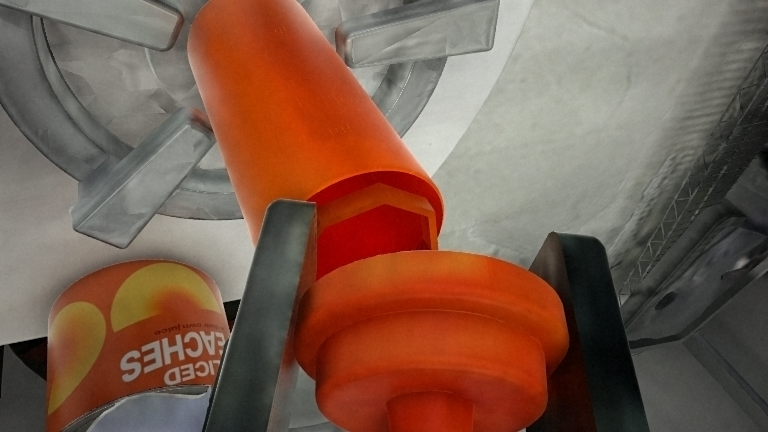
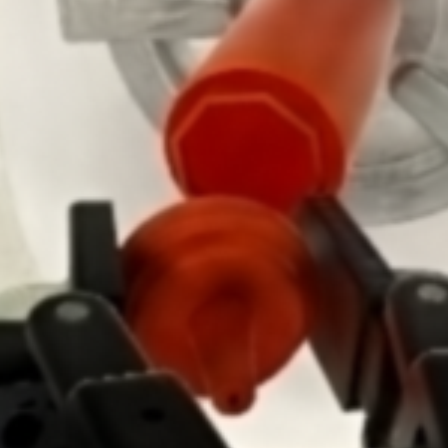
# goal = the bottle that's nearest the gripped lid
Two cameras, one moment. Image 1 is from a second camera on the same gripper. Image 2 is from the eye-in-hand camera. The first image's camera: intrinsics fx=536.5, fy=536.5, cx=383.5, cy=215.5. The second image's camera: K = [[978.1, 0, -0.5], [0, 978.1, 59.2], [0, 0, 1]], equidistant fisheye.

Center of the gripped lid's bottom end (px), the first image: (428, 322)
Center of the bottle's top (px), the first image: (367, 261)
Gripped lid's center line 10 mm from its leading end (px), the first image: (428, 395)
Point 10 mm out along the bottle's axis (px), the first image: (389, 304)
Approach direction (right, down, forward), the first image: [-0.38, -0.66, 0.65]
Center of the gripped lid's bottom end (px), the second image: (211, 290)
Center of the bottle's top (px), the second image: (246, 165)
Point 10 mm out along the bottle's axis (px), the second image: (232, 192)
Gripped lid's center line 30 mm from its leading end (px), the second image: (241, 392)
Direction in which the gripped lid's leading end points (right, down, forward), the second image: [0.05, -0.26, 0.96]
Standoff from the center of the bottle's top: 22 mm
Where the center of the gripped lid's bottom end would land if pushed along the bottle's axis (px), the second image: (245, 222)
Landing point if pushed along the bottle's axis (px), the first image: (367, 213)
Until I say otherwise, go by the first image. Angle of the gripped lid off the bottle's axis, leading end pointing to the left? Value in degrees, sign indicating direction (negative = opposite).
-26.0
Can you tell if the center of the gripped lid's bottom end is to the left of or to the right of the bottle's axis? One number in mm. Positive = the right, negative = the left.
4
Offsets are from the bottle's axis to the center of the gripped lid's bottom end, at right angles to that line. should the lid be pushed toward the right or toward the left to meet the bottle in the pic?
toward the left
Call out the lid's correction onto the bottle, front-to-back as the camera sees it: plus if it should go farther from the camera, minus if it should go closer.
+11 mm
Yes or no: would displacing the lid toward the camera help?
No
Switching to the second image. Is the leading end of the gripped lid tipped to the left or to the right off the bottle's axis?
Left
